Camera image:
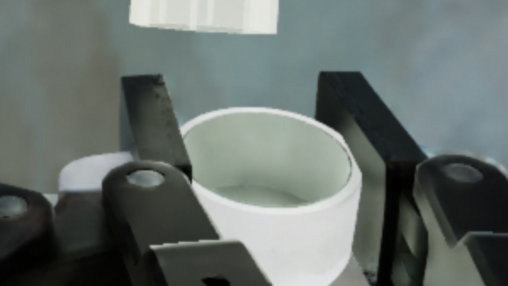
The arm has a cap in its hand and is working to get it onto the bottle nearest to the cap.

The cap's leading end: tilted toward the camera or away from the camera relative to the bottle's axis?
Toward

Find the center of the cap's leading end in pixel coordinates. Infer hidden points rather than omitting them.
[263, 155]

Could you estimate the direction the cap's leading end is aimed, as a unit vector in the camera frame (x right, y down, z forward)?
[-0.01, -0.90, -0.43]

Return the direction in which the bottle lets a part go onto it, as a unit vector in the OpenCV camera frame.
[0.06, -1.00, -0.05]

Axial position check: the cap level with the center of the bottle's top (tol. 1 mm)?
No

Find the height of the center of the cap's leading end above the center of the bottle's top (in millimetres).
19.1

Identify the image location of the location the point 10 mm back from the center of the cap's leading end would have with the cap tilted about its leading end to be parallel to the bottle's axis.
[259, 218]

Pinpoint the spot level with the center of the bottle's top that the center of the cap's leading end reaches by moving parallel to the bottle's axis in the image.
[272, 36]
